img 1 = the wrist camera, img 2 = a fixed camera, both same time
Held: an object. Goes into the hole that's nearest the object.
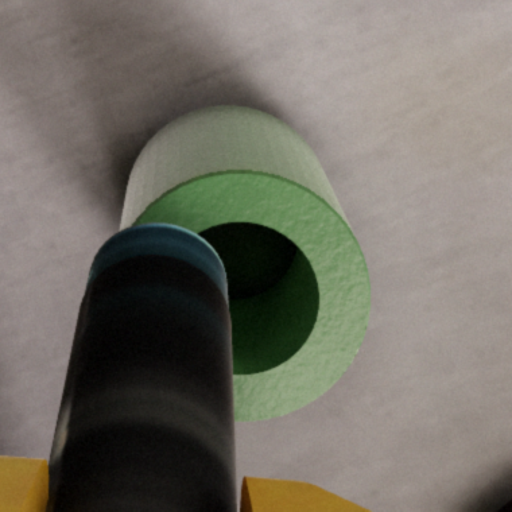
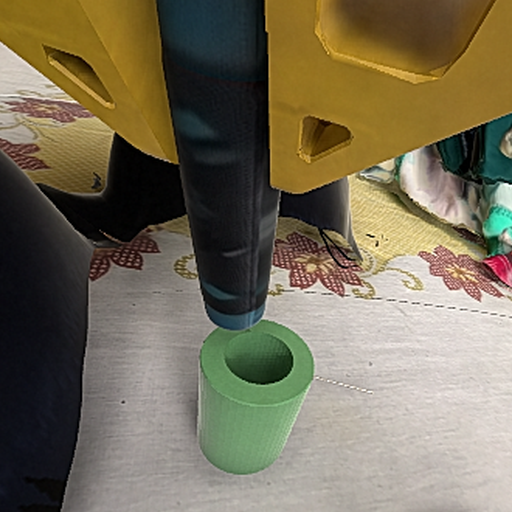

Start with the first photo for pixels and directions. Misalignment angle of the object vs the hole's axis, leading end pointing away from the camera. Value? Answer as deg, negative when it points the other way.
-14
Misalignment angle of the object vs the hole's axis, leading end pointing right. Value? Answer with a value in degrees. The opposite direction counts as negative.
+2
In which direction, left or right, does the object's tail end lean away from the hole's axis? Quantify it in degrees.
left, 2°
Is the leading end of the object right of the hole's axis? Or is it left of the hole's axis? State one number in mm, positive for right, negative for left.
-9.0
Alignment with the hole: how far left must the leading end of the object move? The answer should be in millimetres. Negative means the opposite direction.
-9.0
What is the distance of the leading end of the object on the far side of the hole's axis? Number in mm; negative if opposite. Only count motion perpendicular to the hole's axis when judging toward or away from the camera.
-5.6
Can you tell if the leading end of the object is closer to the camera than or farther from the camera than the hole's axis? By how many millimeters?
closer, 5.6 mm
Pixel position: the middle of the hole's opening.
x=239, y=298
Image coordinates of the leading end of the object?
x=157, y=282
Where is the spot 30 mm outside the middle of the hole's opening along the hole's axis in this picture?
x=256, y=417
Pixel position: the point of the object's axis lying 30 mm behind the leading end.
x=141, y=486
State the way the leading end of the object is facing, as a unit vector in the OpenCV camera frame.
[0.07, -0.34, 0.94]
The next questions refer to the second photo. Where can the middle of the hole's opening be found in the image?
x=259, y=356
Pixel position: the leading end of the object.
x=235, y=306
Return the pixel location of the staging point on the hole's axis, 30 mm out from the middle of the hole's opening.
x=282, y=255
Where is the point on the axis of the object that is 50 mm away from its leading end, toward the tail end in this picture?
x=229, y=51
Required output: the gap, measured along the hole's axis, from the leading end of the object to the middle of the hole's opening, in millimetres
9.5 mm
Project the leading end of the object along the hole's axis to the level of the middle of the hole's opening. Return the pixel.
x=232, y=333
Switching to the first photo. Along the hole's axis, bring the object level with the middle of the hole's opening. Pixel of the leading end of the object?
x=159, y=254
